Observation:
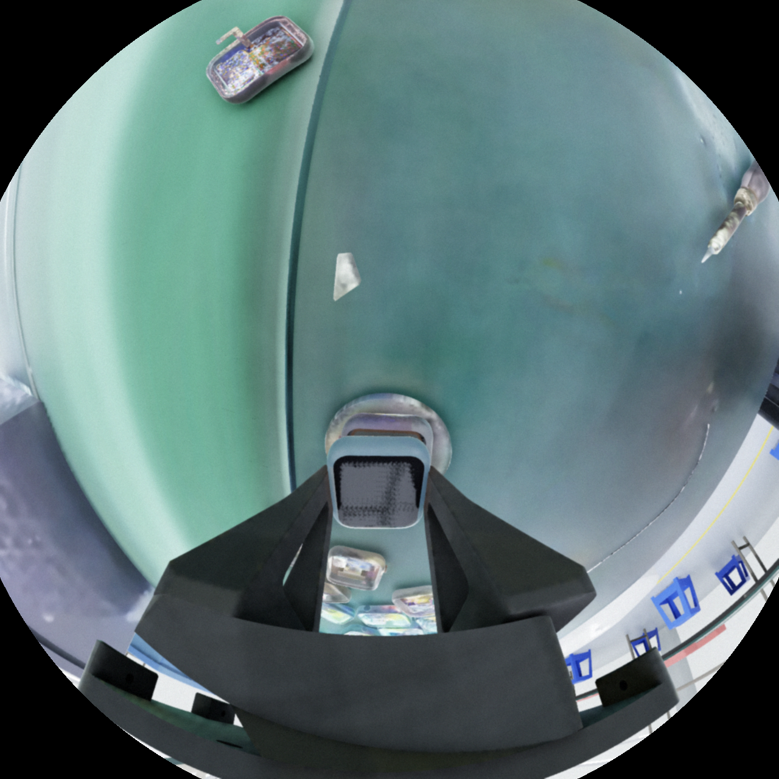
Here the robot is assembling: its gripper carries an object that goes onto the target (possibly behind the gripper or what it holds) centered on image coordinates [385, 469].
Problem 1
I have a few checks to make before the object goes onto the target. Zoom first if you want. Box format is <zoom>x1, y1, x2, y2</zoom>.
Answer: <zoom>270, 410, 440, 580</zoom>
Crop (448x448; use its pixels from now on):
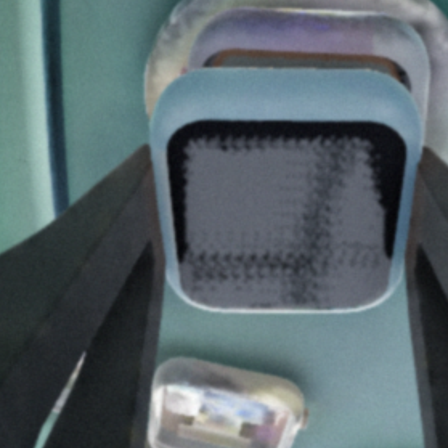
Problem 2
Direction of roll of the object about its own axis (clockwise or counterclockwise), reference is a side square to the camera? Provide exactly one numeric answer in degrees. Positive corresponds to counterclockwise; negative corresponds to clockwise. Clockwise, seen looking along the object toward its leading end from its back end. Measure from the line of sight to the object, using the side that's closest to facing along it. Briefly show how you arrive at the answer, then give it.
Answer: Across its leading end, its midline runs from [162, 181] to [406, 183]
Square to the camera, that would run from [163, 183] to [406, 181]
So it's rolled about 1° clockwise
So: -1
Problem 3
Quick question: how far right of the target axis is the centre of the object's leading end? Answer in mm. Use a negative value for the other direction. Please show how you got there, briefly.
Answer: Leading end at [284, 184], target at [305, 156]
Gap along the axis ≈ 7.0 mm
Pushed straight on, it lands at [290, 154]
Its miss has a component of 14.6 px left
Scale that way ≈ 6.4 px/mm
Offset = 14.6 / 6.4 = 2.3 mm
So: -2.3
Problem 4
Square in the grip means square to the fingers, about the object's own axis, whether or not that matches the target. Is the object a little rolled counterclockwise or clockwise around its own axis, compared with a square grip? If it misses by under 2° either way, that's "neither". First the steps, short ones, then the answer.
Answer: Across its leading end, its midline runs from [162, 181] to [406, 183]
Square in the fingers, that would run from [163, 183] to [406, 181]
So it's rolled about 1° clockwise
So: neither
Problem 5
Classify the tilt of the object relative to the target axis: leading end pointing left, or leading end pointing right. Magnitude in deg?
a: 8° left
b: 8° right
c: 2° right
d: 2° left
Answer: a
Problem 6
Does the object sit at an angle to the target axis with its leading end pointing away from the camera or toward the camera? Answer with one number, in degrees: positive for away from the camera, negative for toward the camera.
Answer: 1
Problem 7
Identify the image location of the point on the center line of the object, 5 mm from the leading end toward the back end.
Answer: [285, 207]
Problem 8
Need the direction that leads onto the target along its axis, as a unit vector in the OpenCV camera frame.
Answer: [0.10, -0.42, 0.90]
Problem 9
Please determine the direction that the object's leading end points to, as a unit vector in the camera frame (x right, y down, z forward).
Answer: [-0.04, -0.42, 0.91]
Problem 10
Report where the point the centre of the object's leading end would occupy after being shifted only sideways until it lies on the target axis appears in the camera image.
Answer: [300, 186]
